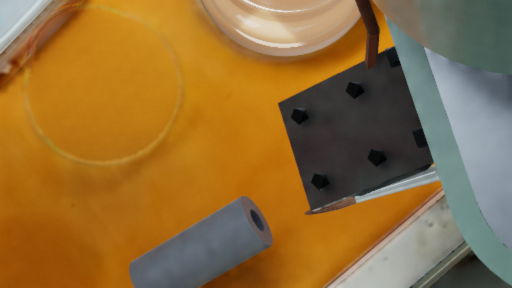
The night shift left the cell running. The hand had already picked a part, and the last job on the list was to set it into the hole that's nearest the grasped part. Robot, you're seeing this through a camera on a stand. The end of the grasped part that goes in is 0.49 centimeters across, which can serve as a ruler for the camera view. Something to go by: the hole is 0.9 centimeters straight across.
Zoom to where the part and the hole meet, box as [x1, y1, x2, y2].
[200, 88, 400, 288]
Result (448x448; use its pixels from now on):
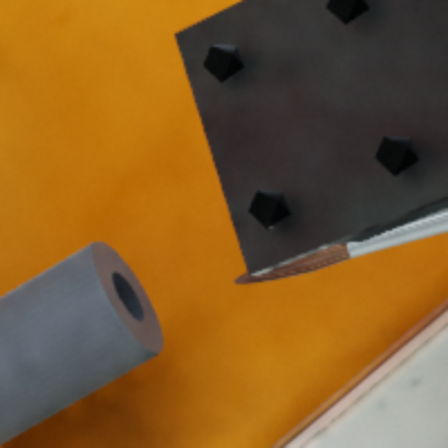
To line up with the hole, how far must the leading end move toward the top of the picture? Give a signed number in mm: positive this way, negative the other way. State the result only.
6.3
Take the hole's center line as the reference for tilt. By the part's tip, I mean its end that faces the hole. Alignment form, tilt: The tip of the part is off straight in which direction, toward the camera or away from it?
The tip is off straight by 3° toward the camera.
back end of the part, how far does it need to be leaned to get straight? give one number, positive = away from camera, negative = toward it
-3°
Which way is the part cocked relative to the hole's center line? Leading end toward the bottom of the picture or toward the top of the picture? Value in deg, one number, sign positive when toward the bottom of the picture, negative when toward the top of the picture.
-13
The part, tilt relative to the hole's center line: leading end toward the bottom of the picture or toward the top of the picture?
Up
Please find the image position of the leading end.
(234, 282)
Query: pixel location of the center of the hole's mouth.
(128, 296)
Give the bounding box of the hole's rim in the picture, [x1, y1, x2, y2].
[112, 271, 144, 322]
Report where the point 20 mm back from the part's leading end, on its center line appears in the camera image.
(357, 243)
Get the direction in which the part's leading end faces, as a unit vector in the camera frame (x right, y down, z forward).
[-0.93, 0.31, 0.20]
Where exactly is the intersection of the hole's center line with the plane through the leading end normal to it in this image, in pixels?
(214, 246)
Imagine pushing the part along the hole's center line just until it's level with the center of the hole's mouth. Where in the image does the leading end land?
(148, 331)
